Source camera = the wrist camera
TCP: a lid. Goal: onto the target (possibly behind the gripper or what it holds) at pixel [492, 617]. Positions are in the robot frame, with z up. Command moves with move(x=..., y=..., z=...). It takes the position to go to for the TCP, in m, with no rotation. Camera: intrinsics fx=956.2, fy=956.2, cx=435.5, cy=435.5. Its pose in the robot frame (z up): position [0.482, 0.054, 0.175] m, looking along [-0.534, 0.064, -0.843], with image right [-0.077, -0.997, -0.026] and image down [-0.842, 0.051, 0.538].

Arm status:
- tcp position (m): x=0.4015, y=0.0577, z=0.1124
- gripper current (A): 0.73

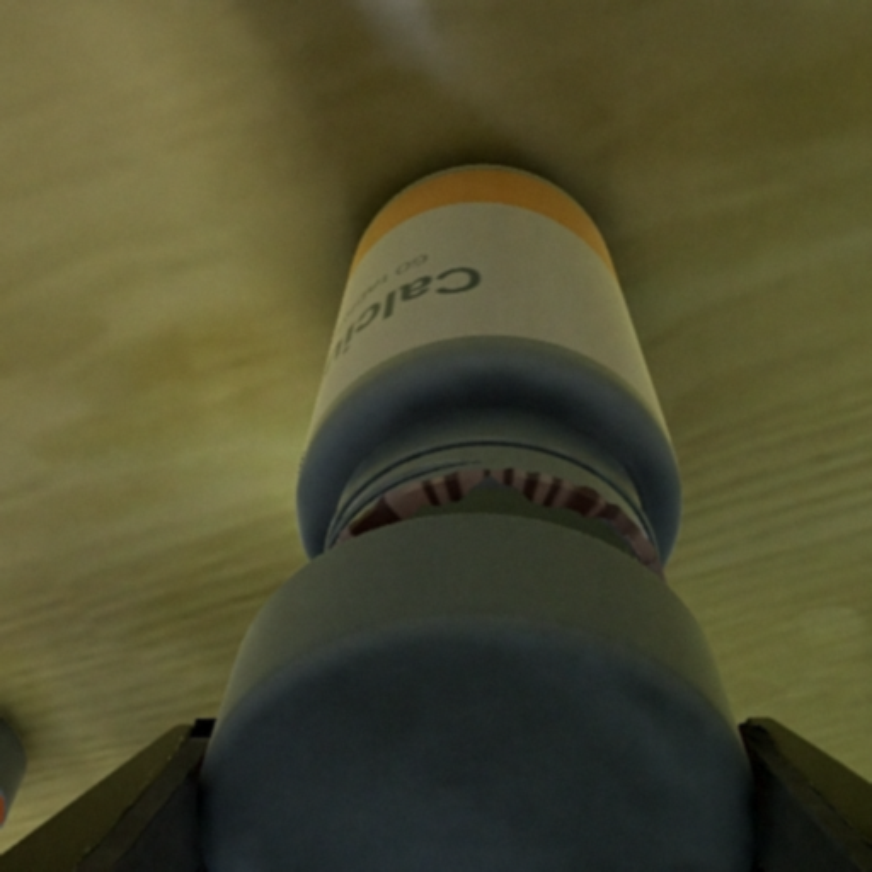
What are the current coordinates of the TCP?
x=0.4015, y=0.0577, z=0.1124
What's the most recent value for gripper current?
0.73 A
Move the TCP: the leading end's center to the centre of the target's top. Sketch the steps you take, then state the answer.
Now at x=0.4015, y=0.0577, z=0.1124
Move by x=0.0016, y=-0.0023, z=-0.0138
x: 0.4015 + 0.0016 = 0.4031
y: 0.0577 - 0.0023 = 0.0554
z: 0.1124 - 0.0138 = 0.0986
Answer: move(x=0.4031, y=0.0554, z=0.0986)
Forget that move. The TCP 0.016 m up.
move(x=0.4015, y=0.0577, z=0.1284)
